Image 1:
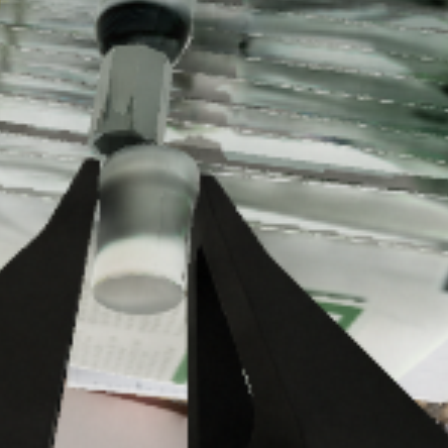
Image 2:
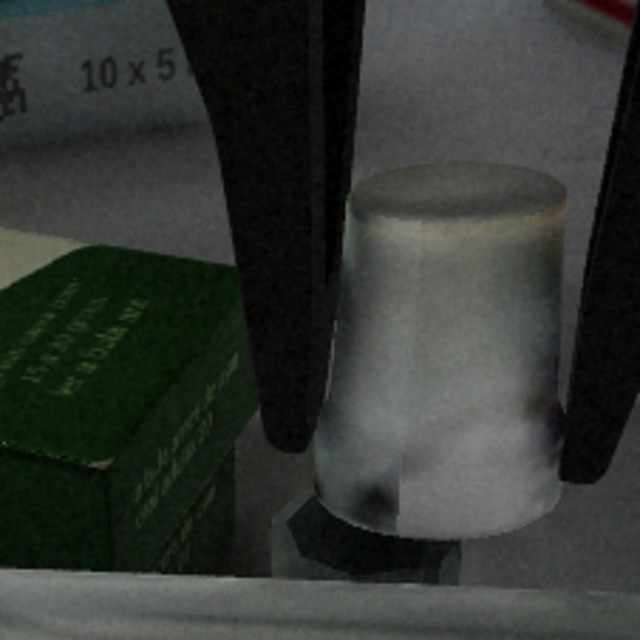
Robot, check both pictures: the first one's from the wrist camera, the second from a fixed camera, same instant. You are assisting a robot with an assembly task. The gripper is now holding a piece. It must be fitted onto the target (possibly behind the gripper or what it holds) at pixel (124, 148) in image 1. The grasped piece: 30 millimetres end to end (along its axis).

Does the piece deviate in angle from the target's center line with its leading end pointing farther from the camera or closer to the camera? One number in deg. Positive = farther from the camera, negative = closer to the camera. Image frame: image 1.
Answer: +10
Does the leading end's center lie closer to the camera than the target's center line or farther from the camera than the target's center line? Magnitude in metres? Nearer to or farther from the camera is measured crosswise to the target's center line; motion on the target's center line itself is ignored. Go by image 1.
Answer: 0.000 m
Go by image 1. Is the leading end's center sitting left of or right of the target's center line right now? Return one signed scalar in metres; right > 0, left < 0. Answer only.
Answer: +0.006
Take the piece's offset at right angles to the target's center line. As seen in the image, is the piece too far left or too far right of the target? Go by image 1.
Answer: Too far right
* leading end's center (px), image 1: (149, 171)
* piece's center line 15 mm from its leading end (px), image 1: (144, 229)
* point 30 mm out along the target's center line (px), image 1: (106, 279)
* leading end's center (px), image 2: (435, 492)
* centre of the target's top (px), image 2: (365, 527)
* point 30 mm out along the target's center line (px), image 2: (375, 255)
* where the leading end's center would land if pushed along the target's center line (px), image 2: (432, 533)
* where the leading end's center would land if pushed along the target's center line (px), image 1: (151, 151)
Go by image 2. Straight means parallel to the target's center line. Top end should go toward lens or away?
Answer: toward
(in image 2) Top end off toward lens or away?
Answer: away
